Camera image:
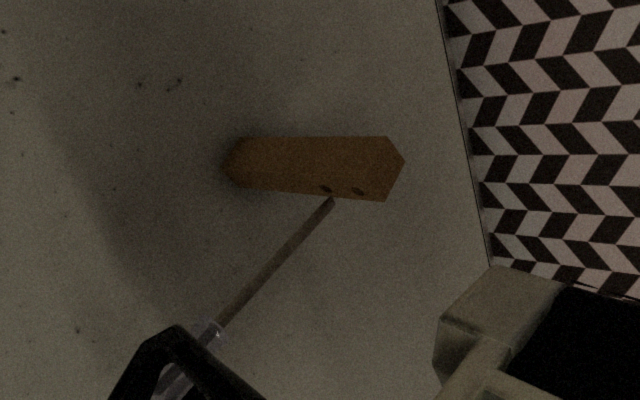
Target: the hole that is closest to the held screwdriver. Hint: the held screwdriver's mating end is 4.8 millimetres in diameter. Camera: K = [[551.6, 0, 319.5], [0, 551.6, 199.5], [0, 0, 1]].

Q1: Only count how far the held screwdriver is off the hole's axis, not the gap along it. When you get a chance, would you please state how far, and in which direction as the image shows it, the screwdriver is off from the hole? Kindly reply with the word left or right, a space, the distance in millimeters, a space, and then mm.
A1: right 5.1 mm
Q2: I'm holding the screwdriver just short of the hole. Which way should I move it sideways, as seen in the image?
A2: Left.
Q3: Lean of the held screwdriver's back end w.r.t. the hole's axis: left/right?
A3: Left
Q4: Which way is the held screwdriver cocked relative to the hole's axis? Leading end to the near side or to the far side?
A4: Far side
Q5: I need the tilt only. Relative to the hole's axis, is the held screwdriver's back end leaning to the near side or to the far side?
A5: Near side
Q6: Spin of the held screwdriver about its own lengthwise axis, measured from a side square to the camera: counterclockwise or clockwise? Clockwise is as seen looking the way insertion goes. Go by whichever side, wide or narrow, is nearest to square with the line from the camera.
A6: Clockwise
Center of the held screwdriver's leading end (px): (333, 199)
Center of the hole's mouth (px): (325, 188)
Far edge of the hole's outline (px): (324, 191)
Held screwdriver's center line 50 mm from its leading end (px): (254, 284)
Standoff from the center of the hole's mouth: 0.0033 m
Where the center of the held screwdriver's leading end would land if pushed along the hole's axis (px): (336, 193)
